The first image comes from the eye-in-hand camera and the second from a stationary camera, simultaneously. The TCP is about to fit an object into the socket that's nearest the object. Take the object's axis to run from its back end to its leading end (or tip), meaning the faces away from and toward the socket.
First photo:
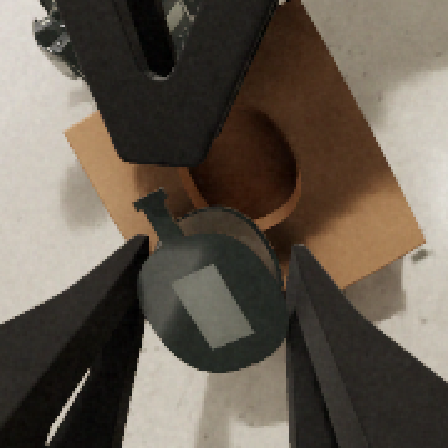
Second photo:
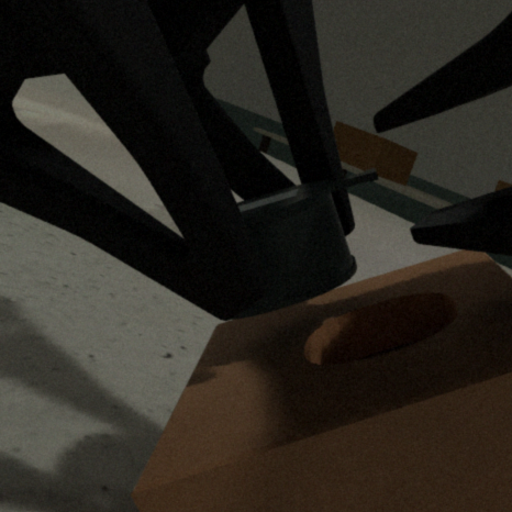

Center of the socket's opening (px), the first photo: (238, 171)
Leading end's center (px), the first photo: (219, 270)
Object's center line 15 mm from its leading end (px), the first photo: (214, 297)
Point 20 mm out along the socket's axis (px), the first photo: (234, 190)
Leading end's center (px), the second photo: (288, 287)
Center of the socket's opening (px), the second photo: (380, 325)
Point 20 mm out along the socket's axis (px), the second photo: (353, 238)
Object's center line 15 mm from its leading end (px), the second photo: (265, 226)
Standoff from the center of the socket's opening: 9.9 mm
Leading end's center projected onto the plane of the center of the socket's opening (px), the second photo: (302, 325)
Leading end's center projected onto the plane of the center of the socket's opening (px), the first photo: (222, 255)
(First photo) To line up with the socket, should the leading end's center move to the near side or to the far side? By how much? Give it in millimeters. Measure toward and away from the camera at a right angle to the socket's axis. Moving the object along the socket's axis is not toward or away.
Near side, 23.4 mm
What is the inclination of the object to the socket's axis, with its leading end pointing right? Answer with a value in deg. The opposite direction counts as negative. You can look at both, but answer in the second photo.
1
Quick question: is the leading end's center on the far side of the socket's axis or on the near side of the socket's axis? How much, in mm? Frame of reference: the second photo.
Far side, 16.6 mm
